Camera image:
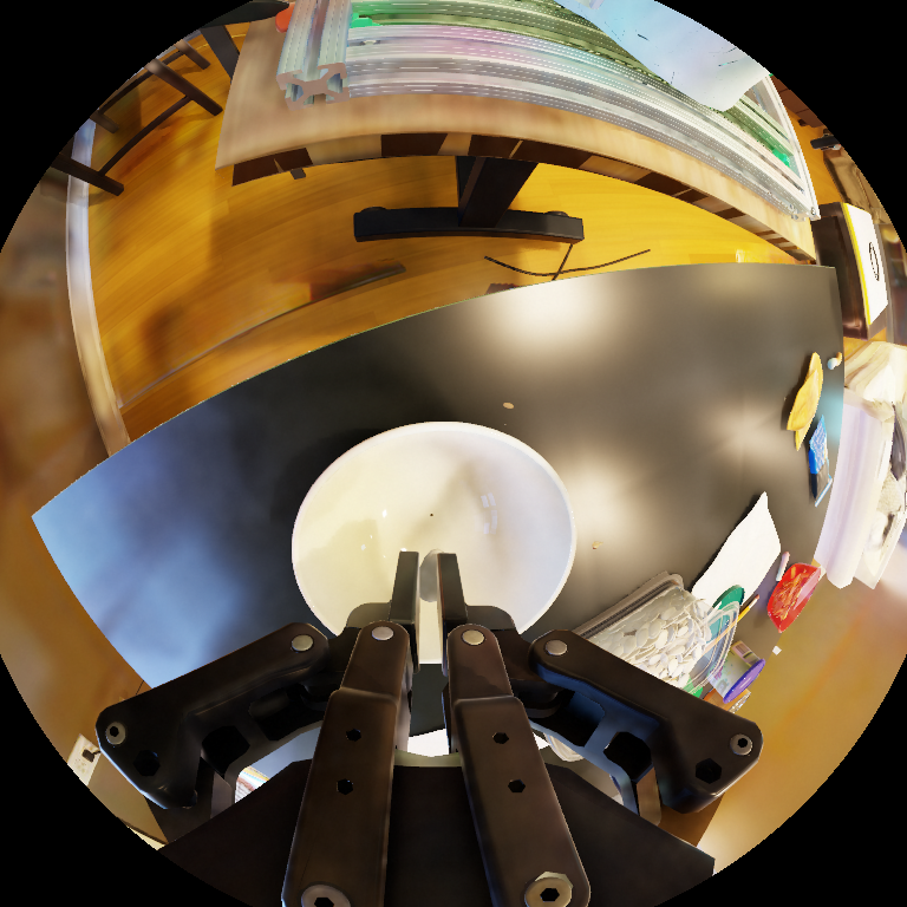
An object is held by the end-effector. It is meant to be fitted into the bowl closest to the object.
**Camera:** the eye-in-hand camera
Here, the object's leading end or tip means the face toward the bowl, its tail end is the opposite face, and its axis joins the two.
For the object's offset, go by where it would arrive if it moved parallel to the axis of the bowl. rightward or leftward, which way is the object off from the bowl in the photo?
leftward
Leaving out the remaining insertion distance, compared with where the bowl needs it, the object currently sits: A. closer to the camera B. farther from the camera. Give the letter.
A
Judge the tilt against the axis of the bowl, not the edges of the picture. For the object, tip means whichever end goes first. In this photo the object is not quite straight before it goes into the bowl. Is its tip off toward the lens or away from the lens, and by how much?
Away from the lens, 16°
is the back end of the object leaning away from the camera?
no
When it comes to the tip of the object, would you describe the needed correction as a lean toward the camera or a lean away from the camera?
Toward
